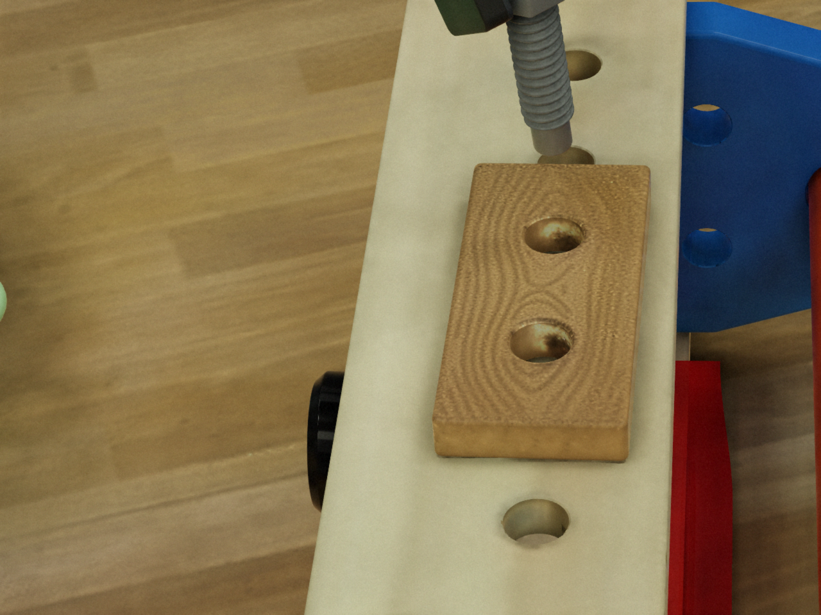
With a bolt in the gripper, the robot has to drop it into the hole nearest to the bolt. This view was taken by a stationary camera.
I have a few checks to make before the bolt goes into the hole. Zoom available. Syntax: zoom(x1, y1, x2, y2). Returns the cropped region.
zoom(450, 0, 780, 330)
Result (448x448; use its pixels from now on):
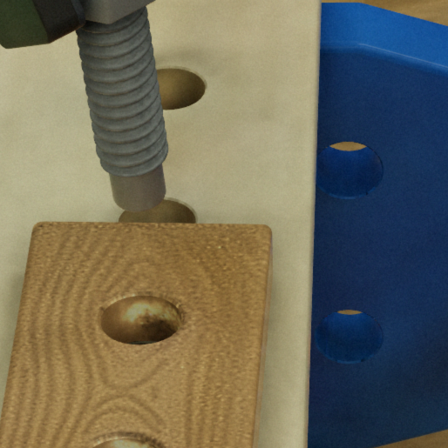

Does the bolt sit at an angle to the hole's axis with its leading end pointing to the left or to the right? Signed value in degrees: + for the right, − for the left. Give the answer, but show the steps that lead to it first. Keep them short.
Leading end at [139, 196]
30 mm back along its center line: [115, 48]
If it were straight, that would be at [132, 37]
The difference has a component of 16.8 px to the left
At about 6.58 px/mm, that's 16.8 / 6.58 = 2.6 mm
Its top leans asin(2.6 / 30) = 5° that way, so its leading end points to the right
Final answer: 5

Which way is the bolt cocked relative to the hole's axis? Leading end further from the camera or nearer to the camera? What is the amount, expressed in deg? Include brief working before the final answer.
If it were straight, the bolt would be seen about 54° from end-on
It's seen about 49° from end-on
Its top leans 54 - 49 = 5° nearer to the camera, so its leading end points further from the camera
Final answer: Further, 5°

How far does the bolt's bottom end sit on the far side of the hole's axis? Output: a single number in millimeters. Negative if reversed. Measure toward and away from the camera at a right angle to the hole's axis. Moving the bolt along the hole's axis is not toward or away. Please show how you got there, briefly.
Leading end at [139, 196], hole at [140, 317]
Gap along the axis ≈ 25.7 mm
Pushed straight in, it lands at [146, 324]
Its miss has a component of 7.0 px nearer to the camera
Scale that way ≈ 3.79 px/mm
Offset = 7.0 / 3.79 = 1.8 mm
Final answer: -1.8

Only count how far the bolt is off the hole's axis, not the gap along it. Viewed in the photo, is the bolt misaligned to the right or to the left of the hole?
Right

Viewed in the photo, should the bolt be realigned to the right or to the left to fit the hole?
Left

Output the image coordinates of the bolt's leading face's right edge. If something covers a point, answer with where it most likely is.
[166, 193]

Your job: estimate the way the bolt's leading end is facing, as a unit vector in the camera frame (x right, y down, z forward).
[0.16, 0.71, 0.69]

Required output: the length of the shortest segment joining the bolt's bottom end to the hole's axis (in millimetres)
2.0 mm
